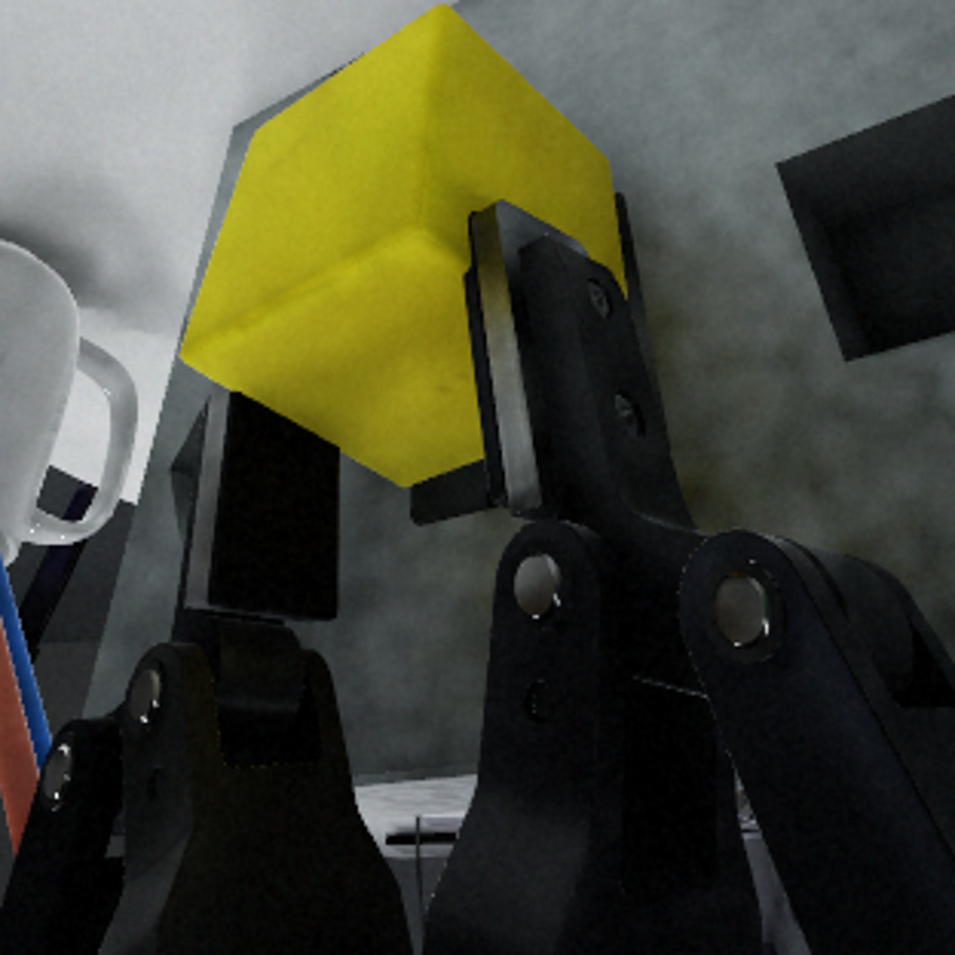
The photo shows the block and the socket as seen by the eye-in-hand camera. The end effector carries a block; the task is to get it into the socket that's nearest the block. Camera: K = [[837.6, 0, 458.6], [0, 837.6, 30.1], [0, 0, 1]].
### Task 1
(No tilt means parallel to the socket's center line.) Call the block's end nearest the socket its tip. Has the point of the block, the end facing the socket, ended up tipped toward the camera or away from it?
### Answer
Toward the camera

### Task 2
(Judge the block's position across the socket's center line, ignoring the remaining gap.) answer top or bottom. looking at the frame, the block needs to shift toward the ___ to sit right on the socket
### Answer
bottom

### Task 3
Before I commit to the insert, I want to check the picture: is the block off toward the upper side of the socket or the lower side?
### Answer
It's off toward the upper side in the picture.

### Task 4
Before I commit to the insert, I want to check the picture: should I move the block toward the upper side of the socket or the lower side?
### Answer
Move it toward the lower side in the picture.
